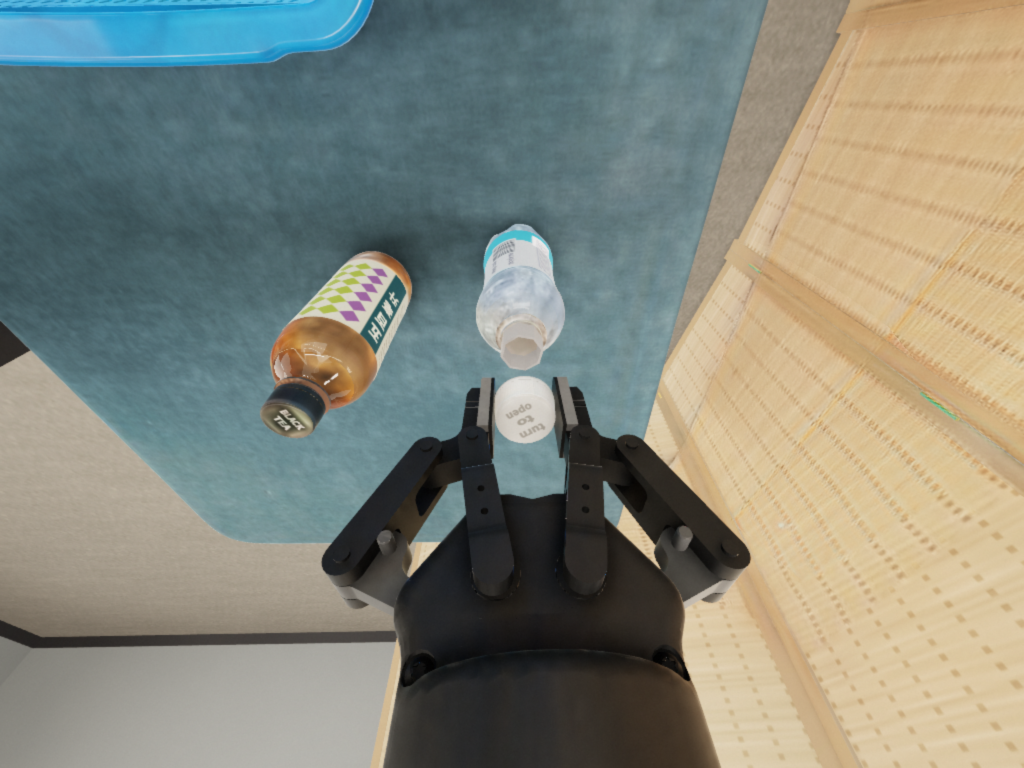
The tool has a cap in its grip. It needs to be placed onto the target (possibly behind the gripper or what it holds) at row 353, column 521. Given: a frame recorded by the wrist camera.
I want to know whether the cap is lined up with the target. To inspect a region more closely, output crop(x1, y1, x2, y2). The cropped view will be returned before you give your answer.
crop(430, 290, 580, 440)
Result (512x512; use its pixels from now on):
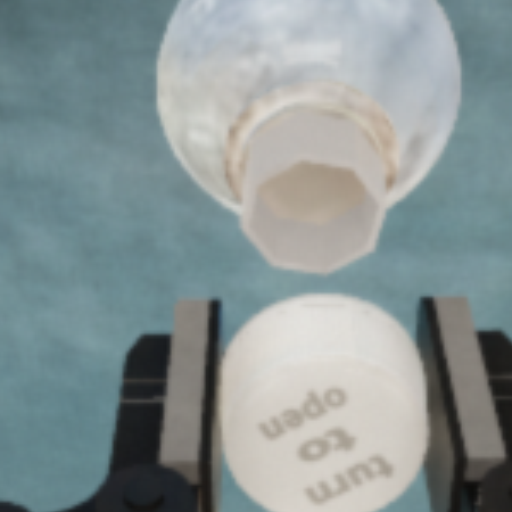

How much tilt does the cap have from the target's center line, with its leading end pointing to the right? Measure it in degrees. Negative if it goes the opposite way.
-1.3

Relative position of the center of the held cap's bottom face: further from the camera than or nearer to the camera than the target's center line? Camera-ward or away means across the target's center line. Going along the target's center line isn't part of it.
further

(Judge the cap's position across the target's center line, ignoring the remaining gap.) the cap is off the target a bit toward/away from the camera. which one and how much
away, 6 mm

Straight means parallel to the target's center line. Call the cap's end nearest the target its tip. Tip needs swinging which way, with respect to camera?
Toward the camera.

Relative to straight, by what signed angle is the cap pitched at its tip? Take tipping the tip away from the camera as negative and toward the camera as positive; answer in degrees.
-9.7°
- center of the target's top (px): (313, 217)
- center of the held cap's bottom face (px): (320, 382)
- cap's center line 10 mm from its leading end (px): (324, 418)
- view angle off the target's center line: 34.3°
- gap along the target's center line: 36 mm
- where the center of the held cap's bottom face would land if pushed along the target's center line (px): (315, 243)
